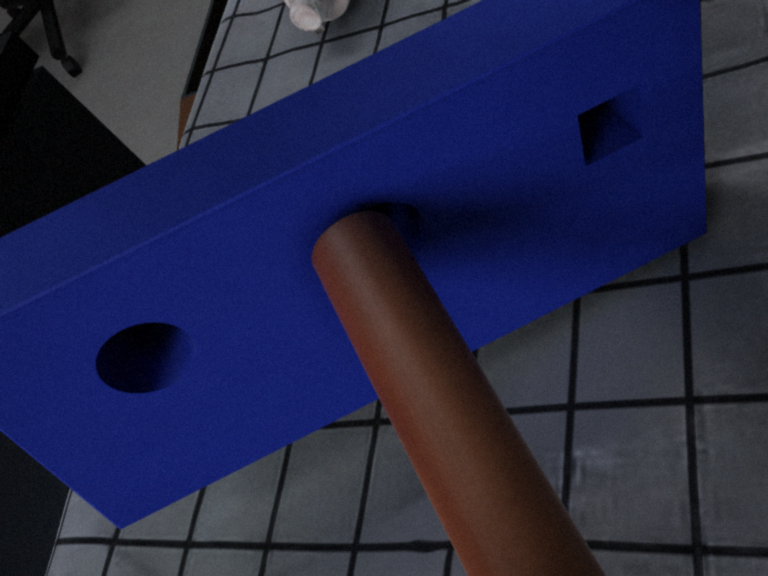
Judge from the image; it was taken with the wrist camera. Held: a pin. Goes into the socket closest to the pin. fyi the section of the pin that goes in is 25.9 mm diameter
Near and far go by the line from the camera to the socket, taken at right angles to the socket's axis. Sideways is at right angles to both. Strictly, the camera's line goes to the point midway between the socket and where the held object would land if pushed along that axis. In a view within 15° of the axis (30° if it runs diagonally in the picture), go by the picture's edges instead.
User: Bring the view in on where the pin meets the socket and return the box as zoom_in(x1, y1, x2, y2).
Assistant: zoom_in(100, 10, 540, 450)
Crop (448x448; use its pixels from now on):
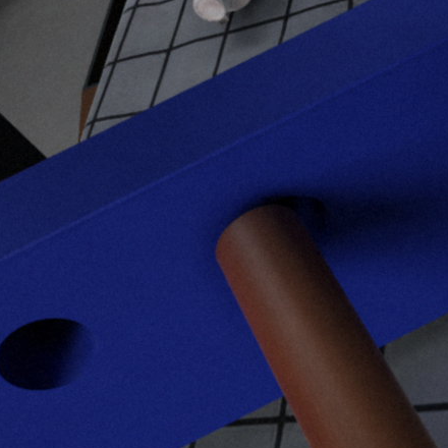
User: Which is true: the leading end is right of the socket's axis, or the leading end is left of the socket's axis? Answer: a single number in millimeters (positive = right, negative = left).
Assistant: -7.5
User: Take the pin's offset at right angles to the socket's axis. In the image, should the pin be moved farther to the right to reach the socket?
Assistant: Yes
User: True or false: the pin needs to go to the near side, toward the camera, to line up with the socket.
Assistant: False
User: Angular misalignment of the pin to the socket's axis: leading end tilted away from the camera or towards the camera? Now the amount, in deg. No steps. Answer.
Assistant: 7.9° towards
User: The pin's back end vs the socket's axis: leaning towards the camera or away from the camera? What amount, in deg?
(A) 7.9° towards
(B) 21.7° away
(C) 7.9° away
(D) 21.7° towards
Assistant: C
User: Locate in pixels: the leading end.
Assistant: (257, 237)
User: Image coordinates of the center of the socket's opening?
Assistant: (286, 236)
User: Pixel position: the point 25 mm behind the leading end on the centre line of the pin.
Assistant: (293, 302)
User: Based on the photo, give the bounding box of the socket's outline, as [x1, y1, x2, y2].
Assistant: [239, 195, 332, 274]
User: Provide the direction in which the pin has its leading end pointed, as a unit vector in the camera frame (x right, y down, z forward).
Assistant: [-0.40, -0.71, 0.58]
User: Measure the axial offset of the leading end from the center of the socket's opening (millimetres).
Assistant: 3.0
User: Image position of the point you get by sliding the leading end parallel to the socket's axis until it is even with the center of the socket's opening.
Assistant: (254, 231)
